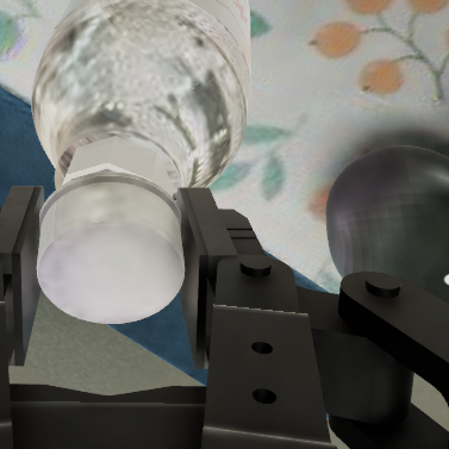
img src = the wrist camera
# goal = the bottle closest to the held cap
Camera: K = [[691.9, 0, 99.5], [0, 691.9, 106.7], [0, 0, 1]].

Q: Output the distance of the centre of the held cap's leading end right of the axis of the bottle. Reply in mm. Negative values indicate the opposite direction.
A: +1
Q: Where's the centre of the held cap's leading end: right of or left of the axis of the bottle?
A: right
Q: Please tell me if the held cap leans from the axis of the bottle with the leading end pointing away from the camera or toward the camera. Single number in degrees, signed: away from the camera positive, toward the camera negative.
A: -1
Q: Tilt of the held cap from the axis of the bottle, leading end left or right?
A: left
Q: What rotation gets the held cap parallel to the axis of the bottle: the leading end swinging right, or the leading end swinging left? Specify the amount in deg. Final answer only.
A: right, 10°
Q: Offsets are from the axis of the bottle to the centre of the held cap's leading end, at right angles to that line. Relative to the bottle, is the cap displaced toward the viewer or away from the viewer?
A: Away from the viewer
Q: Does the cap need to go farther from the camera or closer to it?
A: Closer to the camera, by 2 mm.
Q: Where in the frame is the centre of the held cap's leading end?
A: (110, 228)
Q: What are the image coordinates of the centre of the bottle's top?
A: (110, 211)
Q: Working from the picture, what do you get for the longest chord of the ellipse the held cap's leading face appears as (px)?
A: 145 px
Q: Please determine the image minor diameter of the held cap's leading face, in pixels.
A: 108 px
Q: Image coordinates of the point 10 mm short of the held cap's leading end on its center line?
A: (110, 262)
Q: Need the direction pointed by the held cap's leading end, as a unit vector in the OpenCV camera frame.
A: [0.02, -0.55, 0.84]
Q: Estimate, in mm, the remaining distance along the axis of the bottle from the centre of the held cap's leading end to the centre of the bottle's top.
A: 3 mm
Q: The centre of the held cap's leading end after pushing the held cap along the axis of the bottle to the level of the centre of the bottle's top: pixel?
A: (113, 218)
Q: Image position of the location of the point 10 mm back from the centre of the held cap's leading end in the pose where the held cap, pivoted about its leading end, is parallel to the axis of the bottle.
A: (102, 259)
